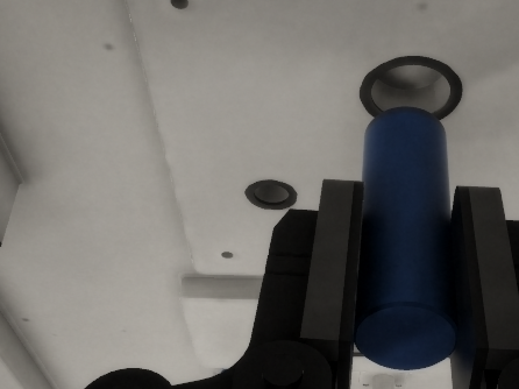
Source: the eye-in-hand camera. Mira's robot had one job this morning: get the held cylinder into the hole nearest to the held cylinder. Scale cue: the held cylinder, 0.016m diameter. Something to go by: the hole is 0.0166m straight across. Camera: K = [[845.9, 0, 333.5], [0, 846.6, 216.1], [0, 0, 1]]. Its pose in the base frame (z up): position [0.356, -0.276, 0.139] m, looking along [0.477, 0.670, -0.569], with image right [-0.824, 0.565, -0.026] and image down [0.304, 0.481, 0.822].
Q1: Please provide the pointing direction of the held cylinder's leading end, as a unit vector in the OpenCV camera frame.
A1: [0.06, -0.67, 0.74]
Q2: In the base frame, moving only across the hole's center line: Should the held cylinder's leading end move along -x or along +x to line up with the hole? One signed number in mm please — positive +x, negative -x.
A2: 1.6
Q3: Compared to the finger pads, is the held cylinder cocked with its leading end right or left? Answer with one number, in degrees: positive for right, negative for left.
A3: 0.1
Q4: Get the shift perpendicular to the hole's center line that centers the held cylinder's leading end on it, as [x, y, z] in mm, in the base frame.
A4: [1.6, 5.8, 0.0]
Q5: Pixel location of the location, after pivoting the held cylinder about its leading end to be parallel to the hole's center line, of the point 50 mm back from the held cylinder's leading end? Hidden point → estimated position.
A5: (411, 377)
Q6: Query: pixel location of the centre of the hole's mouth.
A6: (410, 93)
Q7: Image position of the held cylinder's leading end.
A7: (405, 138)
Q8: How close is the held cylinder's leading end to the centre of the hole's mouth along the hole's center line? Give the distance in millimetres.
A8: 17.3 mm
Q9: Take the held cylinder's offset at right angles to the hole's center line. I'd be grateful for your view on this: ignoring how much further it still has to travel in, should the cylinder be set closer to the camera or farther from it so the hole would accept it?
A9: farther
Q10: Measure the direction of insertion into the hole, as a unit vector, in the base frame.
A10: [0.00, 0.00, -1.00]
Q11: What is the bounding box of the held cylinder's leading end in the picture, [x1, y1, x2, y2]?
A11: [364, 104, 446, 170]
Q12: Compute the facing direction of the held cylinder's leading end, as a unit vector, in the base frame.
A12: [0.10, 0.21, -0.97]
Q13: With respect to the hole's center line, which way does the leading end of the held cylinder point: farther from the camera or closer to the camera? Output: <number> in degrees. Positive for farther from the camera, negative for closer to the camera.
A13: 13.2
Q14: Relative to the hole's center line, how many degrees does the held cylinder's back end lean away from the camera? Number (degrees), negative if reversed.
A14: -13.2
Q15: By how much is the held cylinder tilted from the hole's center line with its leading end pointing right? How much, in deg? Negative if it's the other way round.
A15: 0.9
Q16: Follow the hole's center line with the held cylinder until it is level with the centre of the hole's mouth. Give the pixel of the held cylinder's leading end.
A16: (403, 74)
